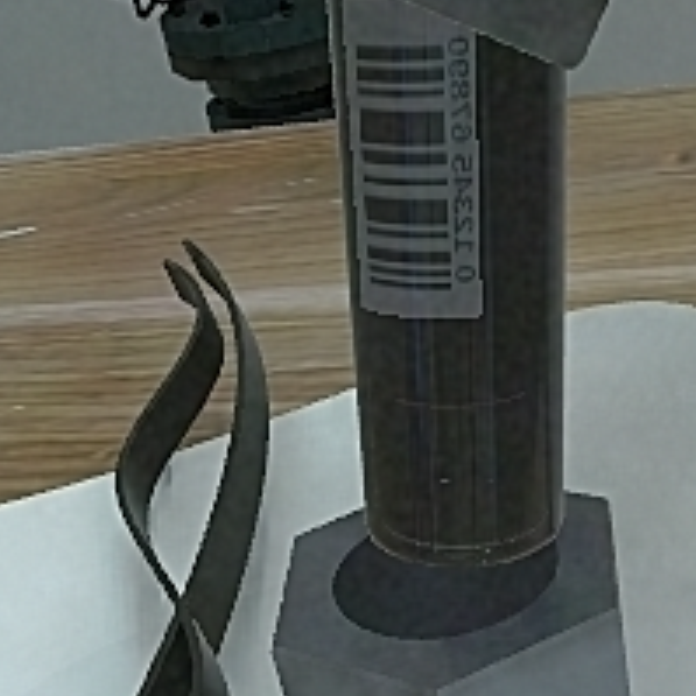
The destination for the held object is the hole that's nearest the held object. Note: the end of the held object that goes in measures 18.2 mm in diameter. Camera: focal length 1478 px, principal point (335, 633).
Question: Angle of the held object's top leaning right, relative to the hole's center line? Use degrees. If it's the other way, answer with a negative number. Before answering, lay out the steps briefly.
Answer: Bottom at (464, 529)
30 mm back along its center line: (453, 199)
If it were straight, that would be at (407, 220)
The difference has a component of 49.9 px right
At about 12.34 px/mm, that's 49.9 / 12.34 = 4.0 mm
Its top leans asin(4.0 / 30) = 8° that way, so its bottom points left
=> 8
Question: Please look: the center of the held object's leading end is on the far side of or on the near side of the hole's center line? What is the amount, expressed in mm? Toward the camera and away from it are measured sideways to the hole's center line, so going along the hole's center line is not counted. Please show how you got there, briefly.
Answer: Bottom at (464, 529), hole at (444, 569)
Gap along the axis ≈ 2.0 mm
Pushed straight in, it lands at (467, 547)
Its miss has a component of 17.2 px to the far side
Scale that way ≈ 6.0 px/mm
Offset = 17.2 / 6.0 = 2.9 mm
=> 2.9 mm to the far side
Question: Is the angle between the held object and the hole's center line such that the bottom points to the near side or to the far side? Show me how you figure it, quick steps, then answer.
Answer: If it were straight, the held object would be seen about 57° from end-on
It's seen about 65° from end-on
Its top leans 65 - 57 = 8° to the far side, so its bottom points to the near side
=> near side
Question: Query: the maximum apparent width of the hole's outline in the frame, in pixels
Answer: 229
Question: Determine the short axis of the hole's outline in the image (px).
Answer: 127
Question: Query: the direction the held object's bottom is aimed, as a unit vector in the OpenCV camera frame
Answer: [0.07, 0.87, 0.48]
